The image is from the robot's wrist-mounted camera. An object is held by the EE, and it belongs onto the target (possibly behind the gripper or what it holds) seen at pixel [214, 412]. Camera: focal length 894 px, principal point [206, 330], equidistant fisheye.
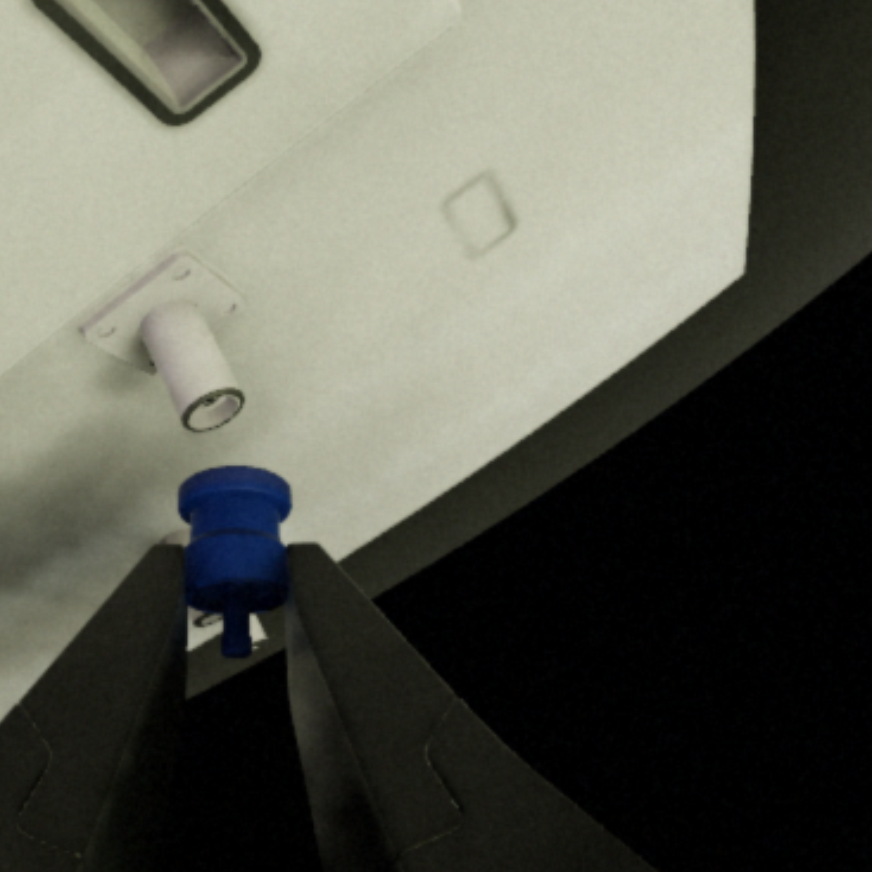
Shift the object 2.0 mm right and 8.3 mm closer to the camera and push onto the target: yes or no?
No. Tilt the object's back end 22° right and 6° farther from the camera, pivoting on its leading end. Then make that move, and guide it straight on.

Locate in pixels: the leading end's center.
[234, 489]

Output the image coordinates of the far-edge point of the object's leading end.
[244, 512]

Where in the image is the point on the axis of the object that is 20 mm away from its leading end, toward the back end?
[236, 641]

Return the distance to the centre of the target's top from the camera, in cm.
11.0 cm

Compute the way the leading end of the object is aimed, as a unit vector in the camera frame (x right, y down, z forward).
[0.00, -0.81, 0.59]

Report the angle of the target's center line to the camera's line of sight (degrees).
62°

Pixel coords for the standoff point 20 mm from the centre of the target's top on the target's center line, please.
[284, 552]

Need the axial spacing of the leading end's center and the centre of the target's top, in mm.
6.8 mm

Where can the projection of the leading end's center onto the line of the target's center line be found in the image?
[237, 458]

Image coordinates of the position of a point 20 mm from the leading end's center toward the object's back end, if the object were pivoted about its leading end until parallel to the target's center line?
[301, 627]

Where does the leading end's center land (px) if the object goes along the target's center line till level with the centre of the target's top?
[213, 446]
